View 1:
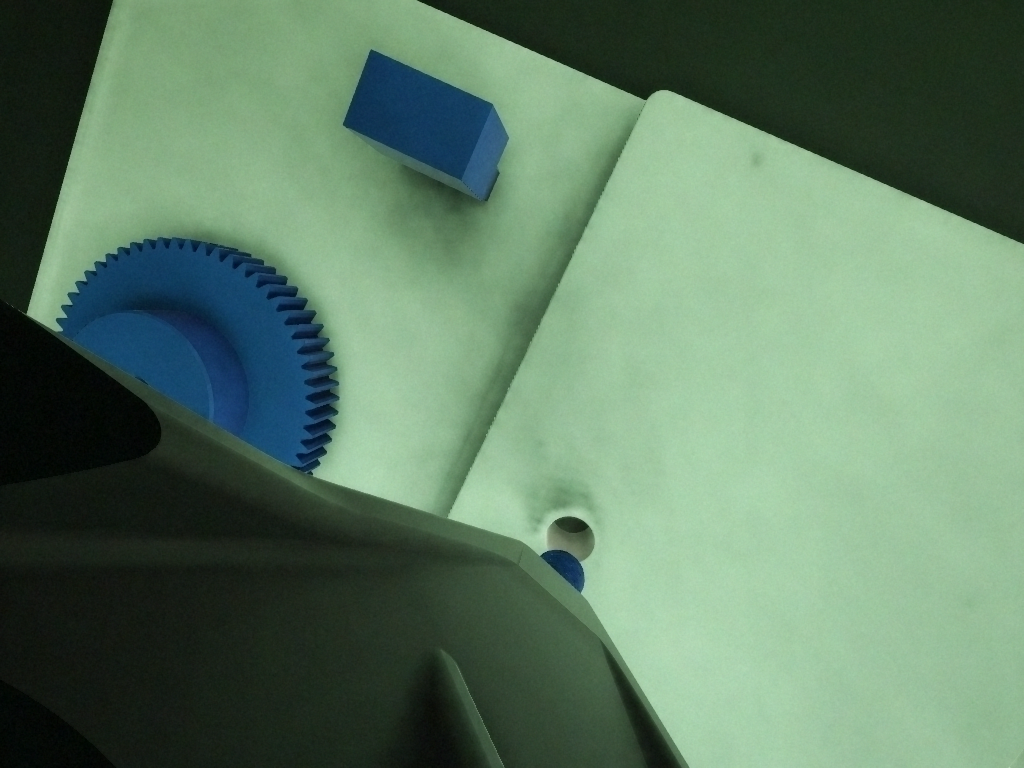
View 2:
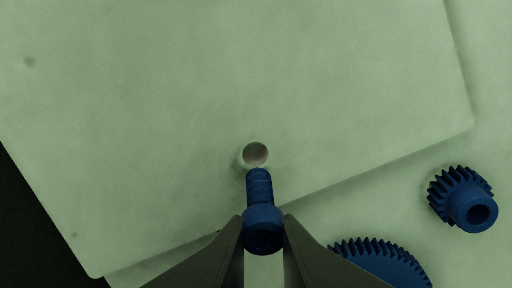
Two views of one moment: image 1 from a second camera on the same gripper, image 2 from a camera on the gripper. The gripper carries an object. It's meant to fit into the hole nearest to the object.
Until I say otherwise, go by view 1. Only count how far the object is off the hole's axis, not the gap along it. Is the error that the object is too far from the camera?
No
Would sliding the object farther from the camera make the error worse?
No
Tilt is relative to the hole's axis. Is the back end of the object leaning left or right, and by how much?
Left, 8.0°
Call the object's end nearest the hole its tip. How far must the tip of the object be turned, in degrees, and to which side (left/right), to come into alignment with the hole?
8.0 degrees, left
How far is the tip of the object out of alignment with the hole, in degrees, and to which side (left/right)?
8.0 degrees, right
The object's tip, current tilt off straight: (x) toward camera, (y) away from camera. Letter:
y
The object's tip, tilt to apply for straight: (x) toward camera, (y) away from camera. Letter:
x
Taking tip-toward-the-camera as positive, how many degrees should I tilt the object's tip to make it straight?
8.5 degrees
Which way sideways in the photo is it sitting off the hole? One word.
left
